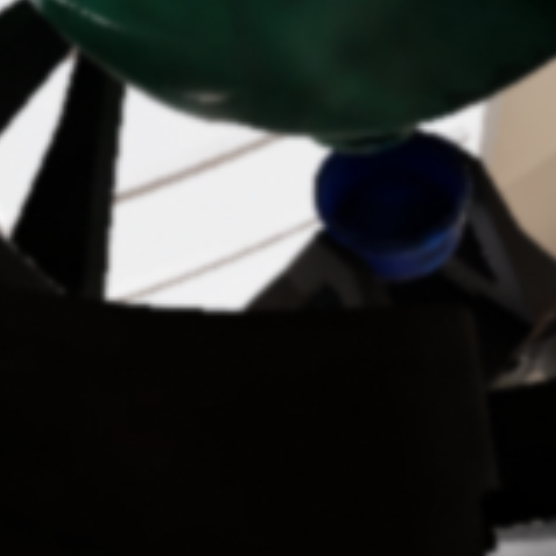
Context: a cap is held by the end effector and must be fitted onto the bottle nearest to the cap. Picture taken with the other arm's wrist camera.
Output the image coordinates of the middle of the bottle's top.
(359, 102)

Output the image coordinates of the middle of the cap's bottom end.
(390, 182)

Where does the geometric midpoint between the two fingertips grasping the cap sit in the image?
(401, 196)

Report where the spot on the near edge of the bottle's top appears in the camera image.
(361, 155)

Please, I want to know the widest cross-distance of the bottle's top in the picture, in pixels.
137 px

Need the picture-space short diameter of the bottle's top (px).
100 px

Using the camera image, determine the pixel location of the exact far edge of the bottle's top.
(358, 55)

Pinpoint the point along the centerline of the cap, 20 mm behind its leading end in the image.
(394, 226)

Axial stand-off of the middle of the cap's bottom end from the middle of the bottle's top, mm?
23.1 mm

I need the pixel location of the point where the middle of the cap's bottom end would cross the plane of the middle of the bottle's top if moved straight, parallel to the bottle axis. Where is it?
(388, 119)

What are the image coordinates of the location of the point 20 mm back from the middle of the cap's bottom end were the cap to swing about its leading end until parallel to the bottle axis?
(391, 226)

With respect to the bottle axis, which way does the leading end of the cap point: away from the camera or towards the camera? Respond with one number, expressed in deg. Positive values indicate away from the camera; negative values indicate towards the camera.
0.4

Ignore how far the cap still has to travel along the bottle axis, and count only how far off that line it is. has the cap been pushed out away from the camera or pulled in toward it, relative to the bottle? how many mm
pulled in toward the camera, 4.9 mm

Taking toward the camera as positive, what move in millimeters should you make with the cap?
-4.9 mm
